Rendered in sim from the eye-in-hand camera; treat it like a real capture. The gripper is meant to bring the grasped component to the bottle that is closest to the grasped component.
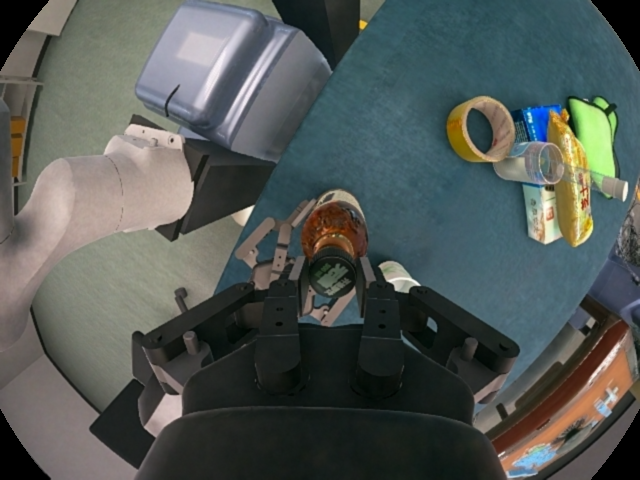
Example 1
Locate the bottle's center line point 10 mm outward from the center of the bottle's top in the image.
(330, 264)
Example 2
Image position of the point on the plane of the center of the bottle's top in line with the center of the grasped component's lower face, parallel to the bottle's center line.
(333, 260)
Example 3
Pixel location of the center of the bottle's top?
(331, 259)
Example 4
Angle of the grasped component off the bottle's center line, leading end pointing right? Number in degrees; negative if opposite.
-4
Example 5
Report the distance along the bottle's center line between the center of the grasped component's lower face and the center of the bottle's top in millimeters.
14.3 mm
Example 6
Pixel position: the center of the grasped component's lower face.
(332, 267)
